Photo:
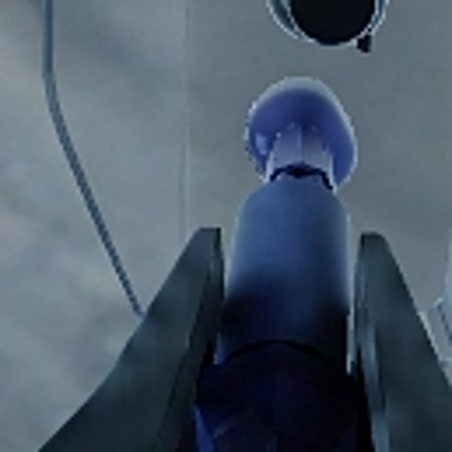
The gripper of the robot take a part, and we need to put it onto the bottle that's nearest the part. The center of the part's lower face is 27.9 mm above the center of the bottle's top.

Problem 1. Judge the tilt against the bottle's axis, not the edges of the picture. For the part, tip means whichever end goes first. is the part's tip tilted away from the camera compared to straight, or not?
no
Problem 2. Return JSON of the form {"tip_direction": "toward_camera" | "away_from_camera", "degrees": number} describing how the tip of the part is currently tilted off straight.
{"tip_direction": "toward_camera", "degrees": 14}
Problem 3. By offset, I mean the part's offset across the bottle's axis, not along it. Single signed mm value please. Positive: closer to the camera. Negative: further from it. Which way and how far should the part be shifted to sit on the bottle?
-3.0
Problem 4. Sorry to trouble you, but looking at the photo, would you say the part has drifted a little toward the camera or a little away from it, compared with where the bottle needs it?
toward
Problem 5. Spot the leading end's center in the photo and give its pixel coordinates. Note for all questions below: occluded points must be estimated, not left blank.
(293, 226)
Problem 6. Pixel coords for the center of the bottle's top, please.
(298, 196)
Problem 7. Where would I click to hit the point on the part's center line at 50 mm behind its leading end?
(274, 440)
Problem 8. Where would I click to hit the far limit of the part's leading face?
(289, 272)
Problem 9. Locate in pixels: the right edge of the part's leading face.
(351, 230)
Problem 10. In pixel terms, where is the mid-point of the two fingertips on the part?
(289, 253)
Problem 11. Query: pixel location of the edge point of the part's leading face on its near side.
(297, 177)
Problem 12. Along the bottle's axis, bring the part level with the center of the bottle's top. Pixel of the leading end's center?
(297, 183)
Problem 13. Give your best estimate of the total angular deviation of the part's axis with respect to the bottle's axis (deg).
14 degrees
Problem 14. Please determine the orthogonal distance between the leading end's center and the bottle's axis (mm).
3.0 mm
